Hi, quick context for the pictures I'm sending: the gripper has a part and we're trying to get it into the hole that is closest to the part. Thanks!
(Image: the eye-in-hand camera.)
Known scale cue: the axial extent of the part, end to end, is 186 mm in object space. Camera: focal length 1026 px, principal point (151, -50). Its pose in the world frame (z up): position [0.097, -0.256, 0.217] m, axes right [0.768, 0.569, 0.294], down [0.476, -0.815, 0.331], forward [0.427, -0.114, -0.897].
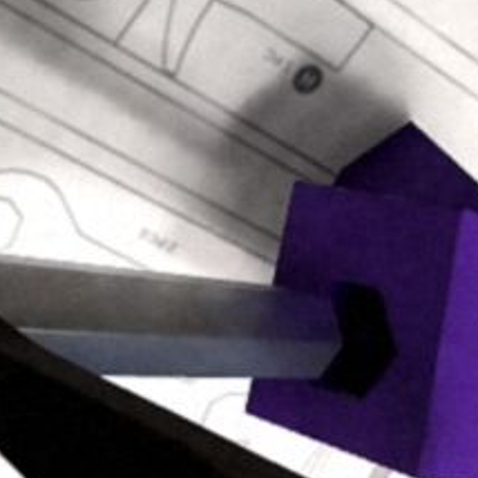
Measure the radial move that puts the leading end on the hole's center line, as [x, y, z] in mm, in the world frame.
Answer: [1.4, 4.3, 5.1]

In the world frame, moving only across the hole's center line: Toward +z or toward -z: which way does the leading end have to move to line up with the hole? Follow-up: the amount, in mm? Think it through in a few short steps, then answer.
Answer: Move toward the bottom of the picture ≈ -0.8 mm, along [0.14, -0.84, 0.52]
Move further from the camera ≈ -6.8 mm, along [-0.22, -0.54, -0.82]
z: -0.8 × 0.52 + -6.8 × -0.82 = 5.2 mm
Answer: 5.2 mm +z

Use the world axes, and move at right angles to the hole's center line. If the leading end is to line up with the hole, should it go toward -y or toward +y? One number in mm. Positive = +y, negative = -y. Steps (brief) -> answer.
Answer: Move toward the bottom of the picture ≈ -0.8 mm, along [0.14, -0.84, 0.52]
Move further from the camera ≈ -6.8 mm, along [-0.22, -0.54, -0.82]
y: -0.8 × -0.84 + -6.8 × -0.54 = 4.3 mm
Answer: 4.3

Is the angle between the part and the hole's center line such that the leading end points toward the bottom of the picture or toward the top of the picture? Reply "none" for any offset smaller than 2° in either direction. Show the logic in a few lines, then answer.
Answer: Leading end at (306, 332)
50 mm back along its center line: (140, 321)
If it were straight, that would be at (142, 293)
The difference has a component of 27.7 px toward the bottom of the picture
At about 6.08 px/mm, that's 27.7 / 6.08 = 4.6 mm
Its back end leans asin(4.6 / 50) = 5° that way, so its leading end points toward the top of the picture
Answer: Up

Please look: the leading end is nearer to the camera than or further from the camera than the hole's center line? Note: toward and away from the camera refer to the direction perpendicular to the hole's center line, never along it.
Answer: Further

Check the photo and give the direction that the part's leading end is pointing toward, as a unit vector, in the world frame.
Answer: [0.95, 0.07, -0.32]

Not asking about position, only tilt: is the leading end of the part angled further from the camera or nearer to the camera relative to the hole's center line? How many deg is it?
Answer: 1° further

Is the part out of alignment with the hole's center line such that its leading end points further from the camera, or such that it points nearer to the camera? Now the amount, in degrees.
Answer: 1° further
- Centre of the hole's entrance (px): (343, 337)
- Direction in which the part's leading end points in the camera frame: [0.67, 0.29, 0.68]
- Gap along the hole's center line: 3.5 mm
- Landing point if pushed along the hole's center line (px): (315, 334)
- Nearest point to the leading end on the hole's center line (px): (334, 334)
